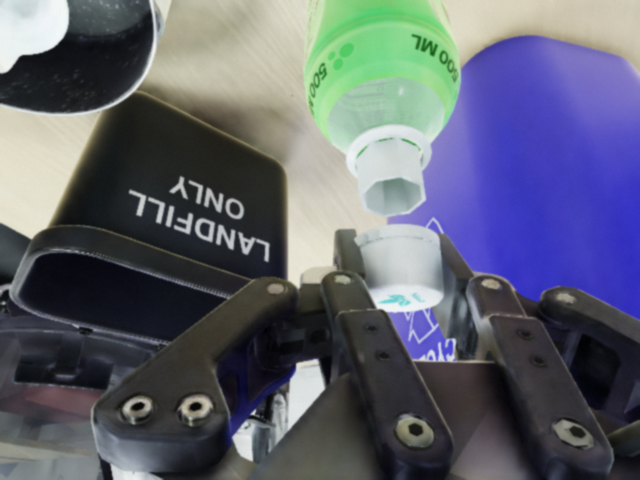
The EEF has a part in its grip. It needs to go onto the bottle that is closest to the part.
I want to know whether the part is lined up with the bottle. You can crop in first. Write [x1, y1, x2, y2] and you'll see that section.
[280, 160, 500, 380]
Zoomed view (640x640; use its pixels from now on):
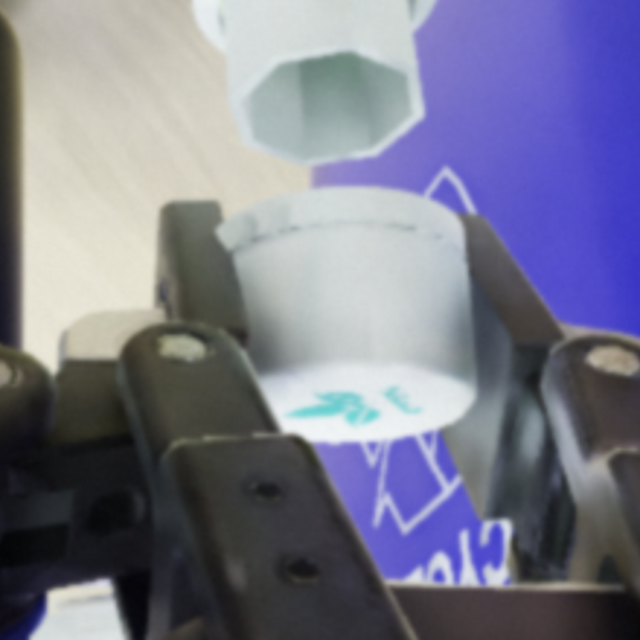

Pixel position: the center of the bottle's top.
(327, 108)

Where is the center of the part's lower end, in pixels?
(334, 240)

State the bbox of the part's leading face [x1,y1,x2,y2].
[211, 184, 462, 287]

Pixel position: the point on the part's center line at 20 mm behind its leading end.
(344, 402)

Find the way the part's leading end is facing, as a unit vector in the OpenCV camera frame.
[0.01, -0.91, 0.42]

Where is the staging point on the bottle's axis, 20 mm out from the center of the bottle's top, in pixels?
(340, 246)

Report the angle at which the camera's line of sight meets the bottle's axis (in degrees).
52 degrees

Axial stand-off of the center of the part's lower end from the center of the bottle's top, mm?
16.4 mm

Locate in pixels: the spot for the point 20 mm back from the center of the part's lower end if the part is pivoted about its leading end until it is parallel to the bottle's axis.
(349, 392)

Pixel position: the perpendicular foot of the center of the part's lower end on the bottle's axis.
(338, 219)

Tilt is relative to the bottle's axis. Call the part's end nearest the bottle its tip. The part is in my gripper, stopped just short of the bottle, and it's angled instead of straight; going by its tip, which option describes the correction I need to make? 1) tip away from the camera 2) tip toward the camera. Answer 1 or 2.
1

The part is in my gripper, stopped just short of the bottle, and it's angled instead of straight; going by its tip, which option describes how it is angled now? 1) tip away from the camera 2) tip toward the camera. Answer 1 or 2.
2

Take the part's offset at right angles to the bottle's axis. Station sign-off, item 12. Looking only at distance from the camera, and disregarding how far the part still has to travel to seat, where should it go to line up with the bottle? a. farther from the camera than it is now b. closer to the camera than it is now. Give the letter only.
b

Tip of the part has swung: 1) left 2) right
2

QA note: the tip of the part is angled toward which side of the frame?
Right
